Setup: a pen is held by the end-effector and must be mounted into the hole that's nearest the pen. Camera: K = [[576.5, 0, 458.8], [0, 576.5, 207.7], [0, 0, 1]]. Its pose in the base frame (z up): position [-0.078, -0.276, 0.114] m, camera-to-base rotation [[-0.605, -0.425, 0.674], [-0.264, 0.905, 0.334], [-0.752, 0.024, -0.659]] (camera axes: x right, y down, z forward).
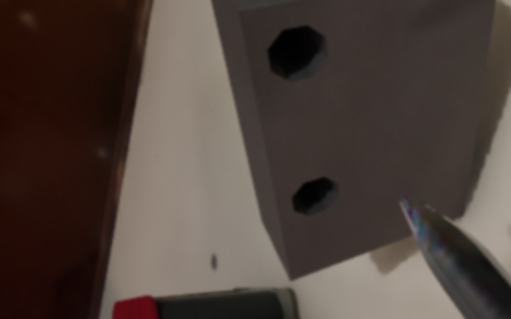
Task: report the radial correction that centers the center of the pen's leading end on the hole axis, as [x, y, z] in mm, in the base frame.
[-0.5, -1.9, 3.1]
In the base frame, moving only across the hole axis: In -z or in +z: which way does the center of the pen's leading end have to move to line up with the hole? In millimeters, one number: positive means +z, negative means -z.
3.1
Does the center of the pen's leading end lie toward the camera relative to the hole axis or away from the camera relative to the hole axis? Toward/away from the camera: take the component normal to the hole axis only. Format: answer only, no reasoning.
Away
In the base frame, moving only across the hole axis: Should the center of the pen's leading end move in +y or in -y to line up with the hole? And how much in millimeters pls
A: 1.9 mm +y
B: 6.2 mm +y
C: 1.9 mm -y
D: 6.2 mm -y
C
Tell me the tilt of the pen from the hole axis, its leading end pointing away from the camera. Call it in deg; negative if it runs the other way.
7
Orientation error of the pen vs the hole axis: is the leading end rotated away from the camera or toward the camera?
Away
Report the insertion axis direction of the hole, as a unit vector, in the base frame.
[0.96, -0.27, 0.00]
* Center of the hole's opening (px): [298, 54]
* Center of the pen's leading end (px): [403, 197]
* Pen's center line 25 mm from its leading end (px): [496, 305]
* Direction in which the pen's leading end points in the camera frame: [-0.53, -0.55, 0.65]
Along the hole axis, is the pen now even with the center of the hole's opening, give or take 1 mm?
No
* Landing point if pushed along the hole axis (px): [311, 66]
